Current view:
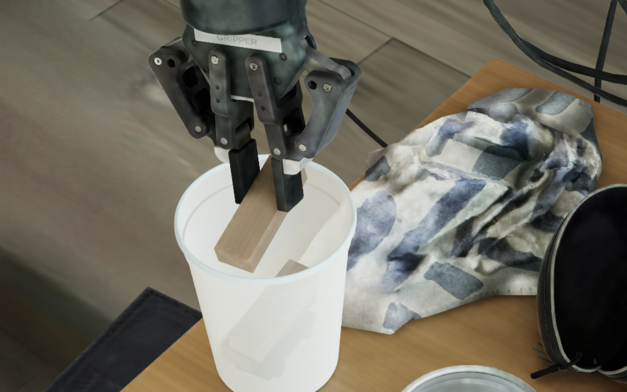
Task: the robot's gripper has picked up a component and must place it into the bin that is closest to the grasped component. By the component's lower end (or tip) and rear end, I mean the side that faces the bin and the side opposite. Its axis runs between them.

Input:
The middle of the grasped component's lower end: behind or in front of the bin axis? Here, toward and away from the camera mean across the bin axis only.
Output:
in front
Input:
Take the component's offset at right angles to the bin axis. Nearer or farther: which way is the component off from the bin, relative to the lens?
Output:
Nearer
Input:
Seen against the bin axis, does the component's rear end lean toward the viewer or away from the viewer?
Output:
toward
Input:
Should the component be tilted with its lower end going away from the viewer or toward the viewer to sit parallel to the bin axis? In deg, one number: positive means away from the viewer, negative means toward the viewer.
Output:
-12
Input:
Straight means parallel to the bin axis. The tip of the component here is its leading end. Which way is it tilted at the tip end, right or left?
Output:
right
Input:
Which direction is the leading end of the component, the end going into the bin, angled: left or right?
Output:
right
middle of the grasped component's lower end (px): (263,219)
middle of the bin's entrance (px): (265,215)
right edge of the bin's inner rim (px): (352,207)
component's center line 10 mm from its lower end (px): (260,210)
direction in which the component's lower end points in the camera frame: [0.15, 0.56, 0.82]
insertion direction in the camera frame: [0.04, 0.73, 0.68]
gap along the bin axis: 12.4 mm
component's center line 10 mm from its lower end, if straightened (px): (262,207)
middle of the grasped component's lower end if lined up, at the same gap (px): (264,200)
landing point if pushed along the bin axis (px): (264,233)
